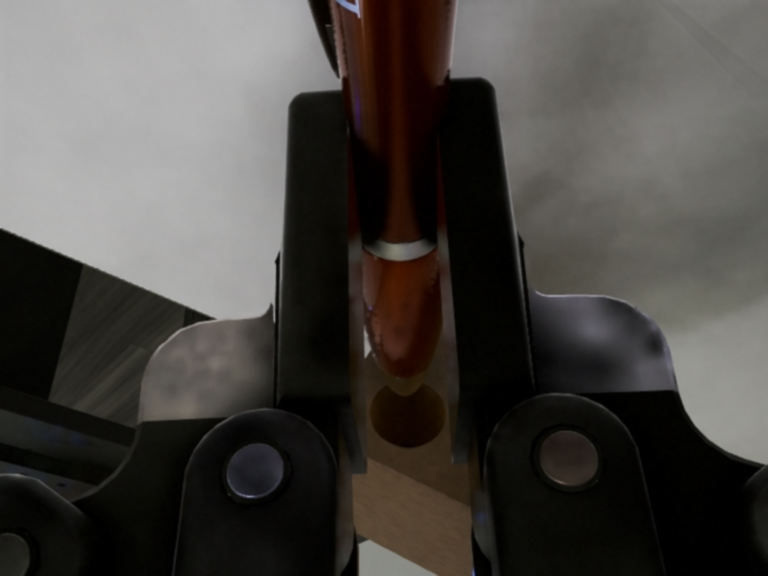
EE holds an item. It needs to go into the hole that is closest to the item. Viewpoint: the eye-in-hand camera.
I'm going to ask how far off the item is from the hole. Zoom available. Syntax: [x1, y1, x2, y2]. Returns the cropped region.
[260, 210, 530, 480]
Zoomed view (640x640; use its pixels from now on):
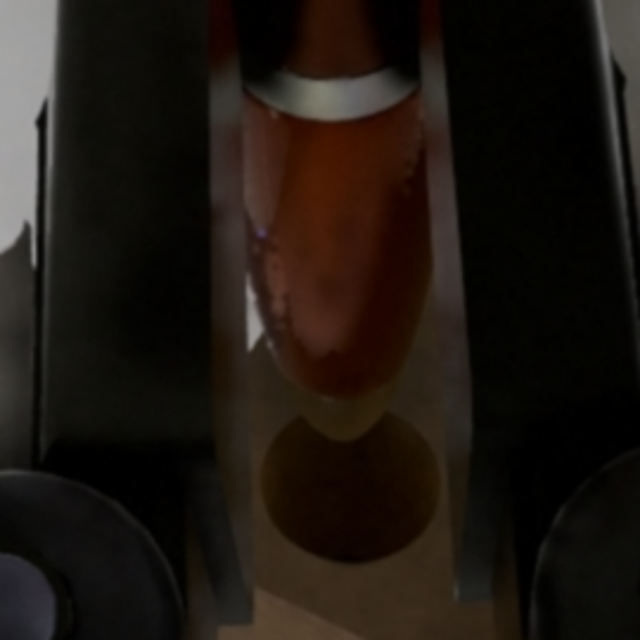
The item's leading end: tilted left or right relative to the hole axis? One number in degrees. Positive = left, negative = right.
-1
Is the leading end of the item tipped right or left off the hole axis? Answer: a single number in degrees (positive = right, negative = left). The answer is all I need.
1
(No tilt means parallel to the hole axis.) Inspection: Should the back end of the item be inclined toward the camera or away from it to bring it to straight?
The back end should be inclined 7° away from the camera.
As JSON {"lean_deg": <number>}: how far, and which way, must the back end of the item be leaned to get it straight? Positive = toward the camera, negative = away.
{"lean_deg": -7}
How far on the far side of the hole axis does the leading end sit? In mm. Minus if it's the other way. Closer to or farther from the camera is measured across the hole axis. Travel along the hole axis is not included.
4
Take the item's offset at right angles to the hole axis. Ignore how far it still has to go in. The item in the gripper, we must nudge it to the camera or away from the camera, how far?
To the camera, 4 mm.
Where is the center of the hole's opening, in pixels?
(350, 480)
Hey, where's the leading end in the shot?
(343, 420)
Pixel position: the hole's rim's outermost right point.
(441, 482)
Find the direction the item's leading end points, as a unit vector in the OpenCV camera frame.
[0.04, 0.51, 0.86]
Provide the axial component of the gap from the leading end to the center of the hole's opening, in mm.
3 mm
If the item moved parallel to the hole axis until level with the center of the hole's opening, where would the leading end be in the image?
(342, 437)
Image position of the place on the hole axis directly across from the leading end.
(350, 464)
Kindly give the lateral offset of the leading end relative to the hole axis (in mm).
4 mm
